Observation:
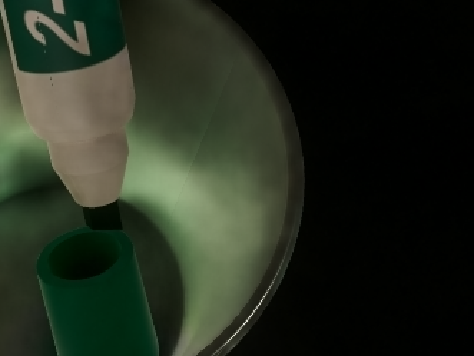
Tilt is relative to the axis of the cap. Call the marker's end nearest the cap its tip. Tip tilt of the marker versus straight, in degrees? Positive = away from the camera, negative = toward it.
-6°

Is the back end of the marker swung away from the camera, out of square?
Yes

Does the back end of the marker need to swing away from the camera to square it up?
No

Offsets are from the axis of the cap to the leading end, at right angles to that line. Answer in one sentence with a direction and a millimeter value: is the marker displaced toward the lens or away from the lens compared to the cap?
It is displaced 3.3 mm toward the lens.

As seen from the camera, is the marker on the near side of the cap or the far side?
near

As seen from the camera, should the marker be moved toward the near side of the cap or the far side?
far

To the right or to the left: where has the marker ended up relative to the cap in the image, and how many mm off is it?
To the right, 4.9 mm

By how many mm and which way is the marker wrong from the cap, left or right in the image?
4.9 mm right

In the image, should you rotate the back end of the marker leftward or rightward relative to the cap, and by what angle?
Leftward, 3°

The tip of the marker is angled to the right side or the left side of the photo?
It is angled to the left side.
